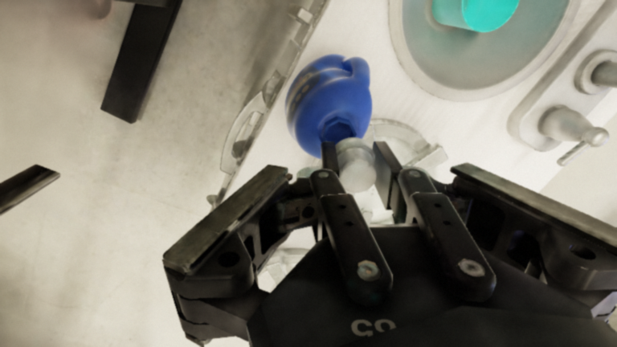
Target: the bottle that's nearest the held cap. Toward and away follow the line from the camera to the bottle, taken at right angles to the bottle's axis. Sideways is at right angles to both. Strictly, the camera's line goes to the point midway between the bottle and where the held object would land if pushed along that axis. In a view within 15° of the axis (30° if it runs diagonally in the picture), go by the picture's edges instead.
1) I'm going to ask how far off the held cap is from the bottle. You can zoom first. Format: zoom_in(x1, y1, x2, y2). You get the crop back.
zoom_in(290, 80, 390, 180)
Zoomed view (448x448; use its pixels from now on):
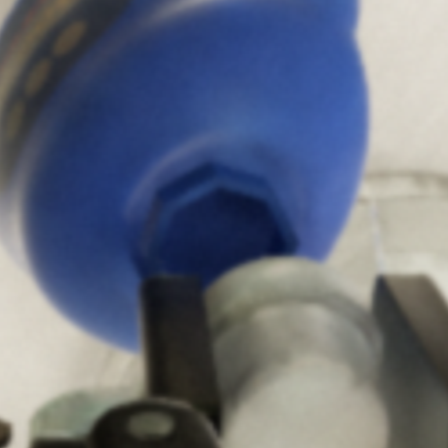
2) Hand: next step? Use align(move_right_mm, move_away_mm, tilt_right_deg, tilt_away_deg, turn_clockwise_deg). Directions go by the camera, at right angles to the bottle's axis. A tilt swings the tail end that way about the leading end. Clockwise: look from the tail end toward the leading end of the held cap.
align(-0.7, -12.6, 6, -3, 0)
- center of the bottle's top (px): x=222, y=251
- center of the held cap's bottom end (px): x=277, y=341
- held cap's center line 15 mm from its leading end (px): x=295, y=402
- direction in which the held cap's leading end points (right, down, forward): [-0.02, -0.52, 0.85]
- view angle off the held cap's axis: 30°
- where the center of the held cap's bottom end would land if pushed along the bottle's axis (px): x=269, y=328
